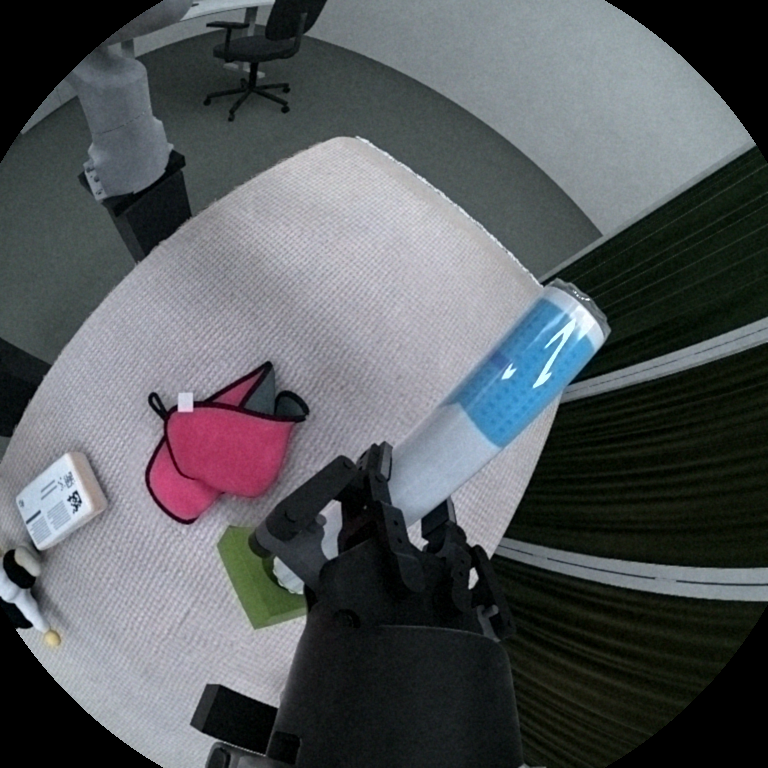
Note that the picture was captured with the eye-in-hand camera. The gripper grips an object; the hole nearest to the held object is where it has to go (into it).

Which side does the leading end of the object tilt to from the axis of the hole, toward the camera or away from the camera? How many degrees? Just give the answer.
away, 9°
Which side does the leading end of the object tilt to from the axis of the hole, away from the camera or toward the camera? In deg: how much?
away, 9°
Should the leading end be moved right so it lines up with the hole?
no
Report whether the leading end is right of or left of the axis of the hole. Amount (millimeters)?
right, 7.9 mm
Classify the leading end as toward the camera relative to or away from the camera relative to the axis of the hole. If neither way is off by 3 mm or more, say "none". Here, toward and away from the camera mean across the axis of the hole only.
none
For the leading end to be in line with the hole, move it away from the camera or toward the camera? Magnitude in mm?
away, 1.5 mm
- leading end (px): (295, 572)
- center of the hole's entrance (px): (287, 568)
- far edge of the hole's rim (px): (299, 555)
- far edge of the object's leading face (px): (308, 559)
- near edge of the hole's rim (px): (272, 581)
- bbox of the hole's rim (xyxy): [261, 545, 311, 592]
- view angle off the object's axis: 36°
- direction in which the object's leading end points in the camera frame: [-0.64, 0.71, 0.29]
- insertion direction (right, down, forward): [-0.62, 0.77, 0.13]
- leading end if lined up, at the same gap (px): (289, 565)
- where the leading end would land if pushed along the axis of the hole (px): (292, 574)
